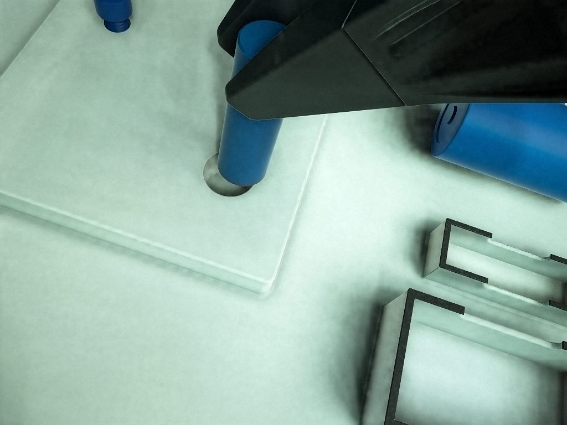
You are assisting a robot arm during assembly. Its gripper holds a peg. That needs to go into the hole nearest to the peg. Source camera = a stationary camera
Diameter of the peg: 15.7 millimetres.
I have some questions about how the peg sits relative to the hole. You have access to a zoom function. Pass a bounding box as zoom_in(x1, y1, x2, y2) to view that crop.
zoom_in(170, 120, 310, 260)
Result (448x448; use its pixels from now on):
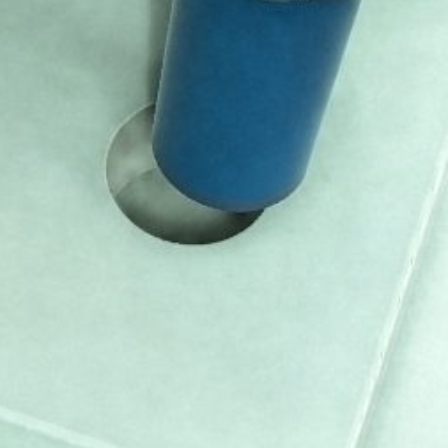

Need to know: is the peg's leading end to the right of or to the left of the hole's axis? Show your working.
Leading end at (230, 147), hole at (191, 169)
Gap along the axis ≈ 4.4 mm
Pushed straight in, it lands at (227, 169)
Its miss has a component of 35.6 px to the right
Scale that way ≈ 9.93 px/mm
Offset = 35.6 / 9.93 = 3.6 mm
So: Right

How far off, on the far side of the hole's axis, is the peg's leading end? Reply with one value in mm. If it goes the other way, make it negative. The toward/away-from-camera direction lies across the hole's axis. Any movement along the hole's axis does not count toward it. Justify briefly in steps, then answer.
Leading end at (230, 147), hole at (191, 169)
Gap along the axis ≈ 4.4 mm
Pushed straight in, it lands at (227, 169)
Its miss has a component of 4.9 px further from the camera
Scale that way ≈ 8.57 px/mm
Offset = 4.9 / 8.57 = 0.6 mm
So: 0.6

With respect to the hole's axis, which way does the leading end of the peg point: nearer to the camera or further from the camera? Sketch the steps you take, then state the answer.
If it were straight, the peg would be seen about 31° from end-on
It's seen about 36° from end-on
Its back end leans 36 - 31 = 5° further from the camera, so its leading end points nearer to the camera
So: Nearer

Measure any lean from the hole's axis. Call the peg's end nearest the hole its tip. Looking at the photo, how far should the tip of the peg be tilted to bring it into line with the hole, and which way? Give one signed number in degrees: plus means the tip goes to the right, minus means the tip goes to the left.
2°

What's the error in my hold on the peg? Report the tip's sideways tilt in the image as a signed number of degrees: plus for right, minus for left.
-2°

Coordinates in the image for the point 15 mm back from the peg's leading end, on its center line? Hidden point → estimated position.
(253, 51)

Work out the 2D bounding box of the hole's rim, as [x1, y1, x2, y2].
[107, 98, 274, 243]

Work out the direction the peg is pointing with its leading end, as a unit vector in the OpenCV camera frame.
[-0.21, 0.50, 0.84]

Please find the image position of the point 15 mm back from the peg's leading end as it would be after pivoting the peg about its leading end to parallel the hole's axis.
(245, 63)

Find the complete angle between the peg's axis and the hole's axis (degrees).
6
